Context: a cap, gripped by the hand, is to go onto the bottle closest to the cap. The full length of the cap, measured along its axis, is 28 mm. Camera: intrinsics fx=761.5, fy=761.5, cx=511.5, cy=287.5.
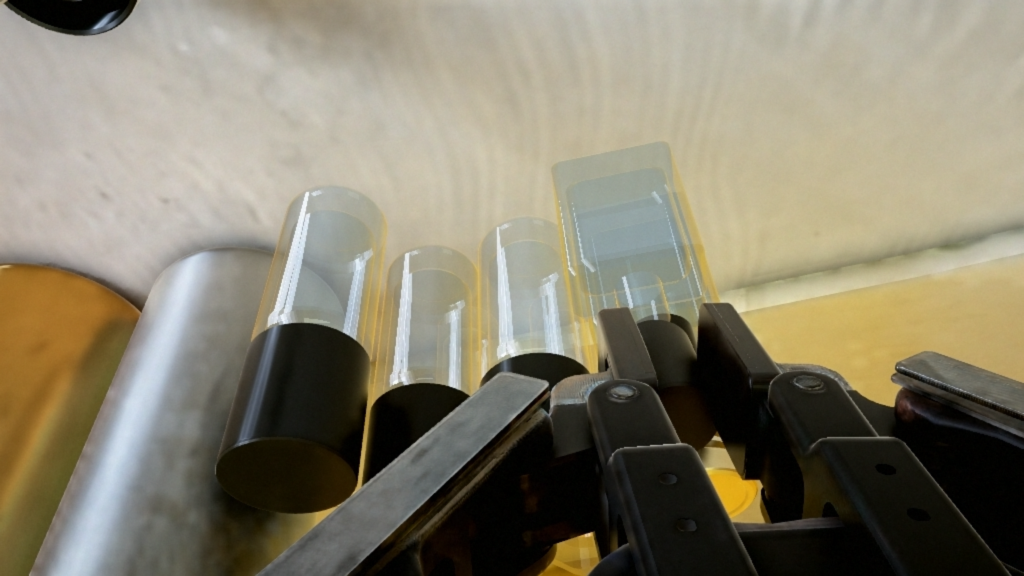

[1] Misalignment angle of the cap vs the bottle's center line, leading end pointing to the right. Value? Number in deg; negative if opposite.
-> -4

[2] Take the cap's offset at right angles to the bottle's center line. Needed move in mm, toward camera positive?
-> 2.4 mm

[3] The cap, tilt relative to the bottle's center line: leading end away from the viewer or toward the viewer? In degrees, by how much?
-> away, 17°

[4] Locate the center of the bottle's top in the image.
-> (645,321)

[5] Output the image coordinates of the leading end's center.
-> (652,354)

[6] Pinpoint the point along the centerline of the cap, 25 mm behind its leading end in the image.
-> (673,416)

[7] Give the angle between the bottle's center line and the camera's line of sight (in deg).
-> 48°

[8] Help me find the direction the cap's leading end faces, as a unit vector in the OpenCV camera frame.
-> [-0.02, -0.45, 0.89]

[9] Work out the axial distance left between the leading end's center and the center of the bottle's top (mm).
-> 8.8 mm

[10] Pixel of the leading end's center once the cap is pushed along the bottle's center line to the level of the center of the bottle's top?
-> (646,327)

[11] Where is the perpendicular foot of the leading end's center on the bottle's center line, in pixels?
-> (651,347)
